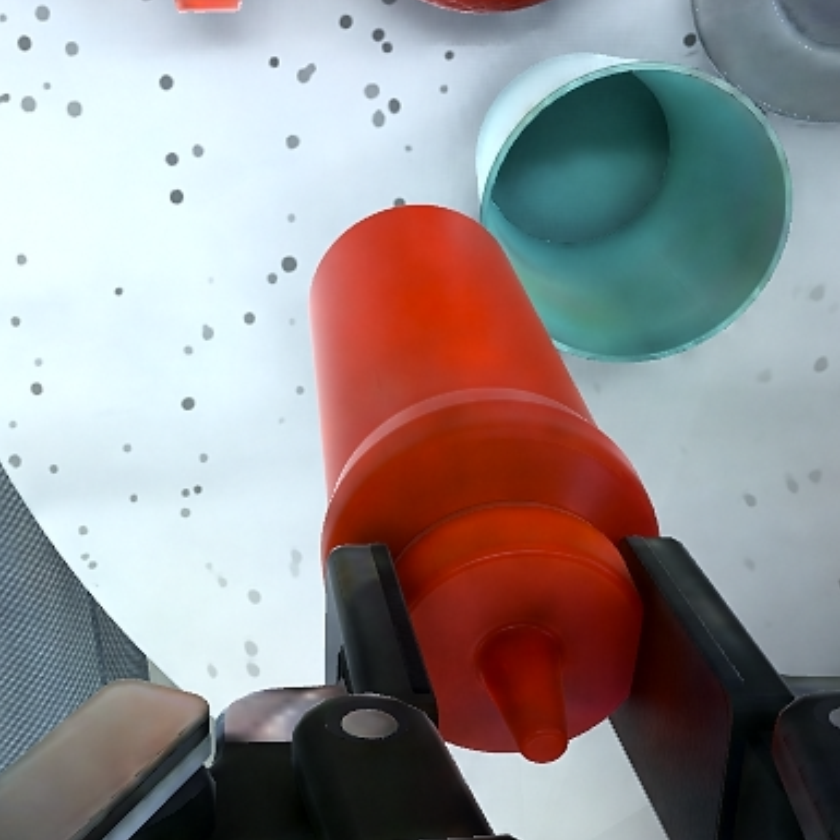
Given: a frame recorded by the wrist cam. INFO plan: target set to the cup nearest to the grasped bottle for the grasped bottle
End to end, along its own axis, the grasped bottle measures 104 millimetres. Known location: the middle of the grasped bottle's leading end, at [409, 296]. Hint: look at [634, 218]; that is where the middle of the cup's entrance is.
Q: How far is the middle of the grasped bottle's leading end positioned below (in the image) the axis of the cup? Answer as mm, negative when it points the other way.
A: 9.5
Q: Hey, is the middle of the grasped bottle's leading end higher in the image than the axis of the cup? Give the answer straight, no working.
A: No
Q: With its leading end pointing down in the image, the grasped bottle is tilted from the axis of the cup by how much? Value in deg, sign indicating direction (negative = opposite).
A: -10
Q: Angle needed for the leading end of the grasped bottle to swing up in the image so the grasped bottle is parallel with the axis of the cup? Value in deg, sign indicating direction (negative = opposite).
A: -10
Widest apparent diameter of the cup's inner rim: 306 px
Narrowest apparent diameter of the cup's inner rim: 276 px
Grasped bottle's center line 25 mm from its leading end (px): [431, 371]
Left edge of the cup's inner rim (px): [487, 214]
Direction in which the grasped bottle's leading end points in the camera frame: [0.03, -0.52, 0.86]
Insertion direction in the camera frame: [0.12, -0.36, 0.93]
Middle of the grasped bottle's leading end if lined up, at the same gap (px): [655, 241]
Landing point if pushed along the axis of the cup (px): [404, 270]
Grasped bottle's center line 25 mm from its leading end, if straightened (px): [418, 341]
